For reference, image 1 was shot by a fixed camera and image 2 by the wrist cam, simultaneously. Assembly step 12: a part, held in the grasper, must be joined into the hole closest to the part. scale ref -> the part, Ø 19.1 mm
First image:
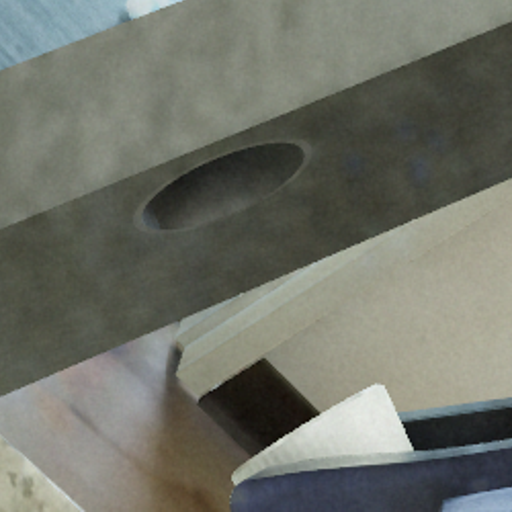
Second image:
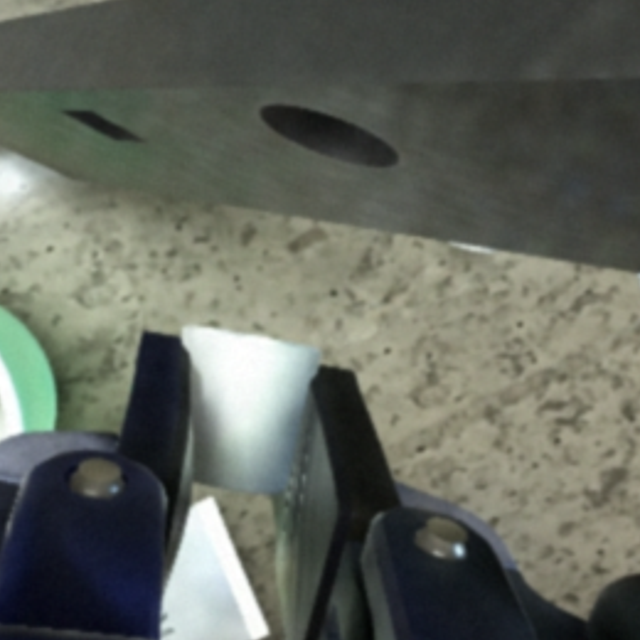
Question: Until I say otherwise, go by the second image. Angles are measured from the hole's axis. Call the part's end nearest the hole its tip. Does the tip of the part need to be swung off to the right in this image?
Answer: Yes.
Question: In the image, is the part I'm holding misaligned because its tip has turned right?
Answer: No
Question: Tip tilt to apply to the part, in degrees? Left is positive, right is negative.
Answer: -10°
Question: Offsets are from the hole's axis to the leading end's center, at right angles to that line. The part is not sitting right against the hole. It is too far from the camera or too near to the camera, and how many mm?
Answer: Too far from the camera, by 2.6 mm.
